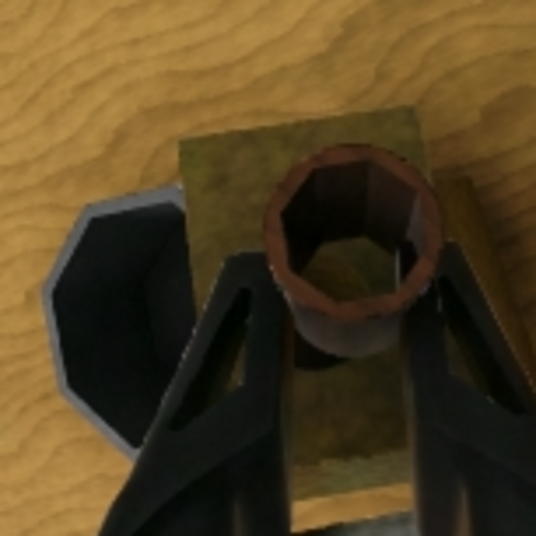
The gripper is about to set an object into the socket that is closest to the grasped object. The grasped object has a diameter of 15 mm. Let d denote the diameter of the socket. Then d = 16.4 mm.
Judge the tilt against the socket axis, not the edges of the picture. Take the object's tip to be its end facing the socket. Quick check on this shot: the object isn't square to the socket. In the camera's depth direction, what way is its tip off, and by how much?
Away from the camera, 12°

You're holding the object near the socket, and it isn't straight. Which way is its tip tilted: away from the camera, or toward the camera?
away

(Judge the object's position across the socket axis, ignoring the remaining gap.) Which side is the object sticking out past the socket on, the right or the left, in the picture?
right

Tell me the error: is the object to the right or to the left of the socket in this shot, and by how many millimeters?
To the right, 5 millimeters

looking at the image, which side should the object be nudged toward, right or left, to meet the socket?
left

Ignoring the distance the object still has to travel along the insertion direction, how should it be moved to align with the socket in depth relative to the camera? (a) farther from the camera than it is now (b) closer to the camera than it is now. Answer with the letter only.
a

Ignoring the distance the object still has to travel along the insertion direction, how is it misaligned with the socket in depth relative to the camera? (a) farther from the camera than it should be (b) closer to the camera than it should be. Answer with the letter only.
b

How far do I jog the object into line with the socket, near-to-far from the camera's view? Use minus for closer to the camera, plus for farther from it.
+5 mm
